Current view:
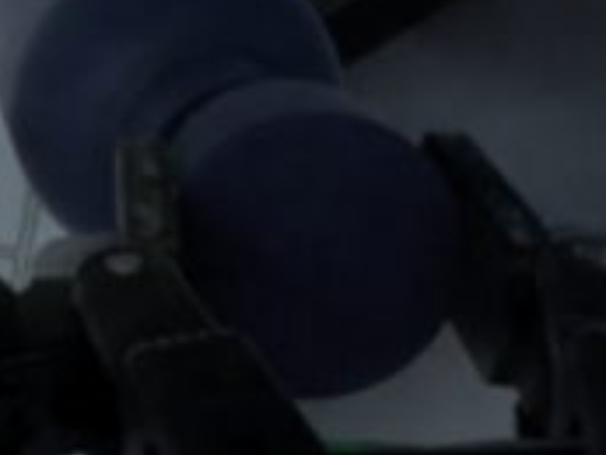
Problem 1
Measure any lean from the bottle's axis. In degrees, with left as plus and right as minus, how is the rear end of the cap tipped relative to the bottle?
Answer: +10°
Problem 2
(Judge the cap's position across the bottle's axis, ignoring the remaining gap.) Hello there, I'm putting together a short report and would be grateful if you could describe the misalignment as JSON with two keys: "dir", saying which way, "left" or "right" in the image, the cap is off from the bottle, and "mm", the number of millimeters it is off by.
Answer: {"dir": "right", "mm": 1.5}
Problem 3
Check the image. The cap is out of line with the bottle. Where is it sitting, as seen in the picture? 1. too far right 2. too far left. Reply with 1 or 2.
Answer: 1
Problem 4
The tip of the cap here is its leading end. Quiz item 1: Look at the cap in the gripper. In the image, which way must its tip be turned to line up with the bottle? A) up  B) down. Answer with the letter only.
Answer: A
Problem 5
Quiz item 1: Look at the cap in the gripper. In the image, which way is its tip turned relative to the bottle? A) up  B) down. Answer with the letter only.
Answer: B
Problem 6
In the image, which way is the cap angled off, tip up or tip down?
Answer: Tip down
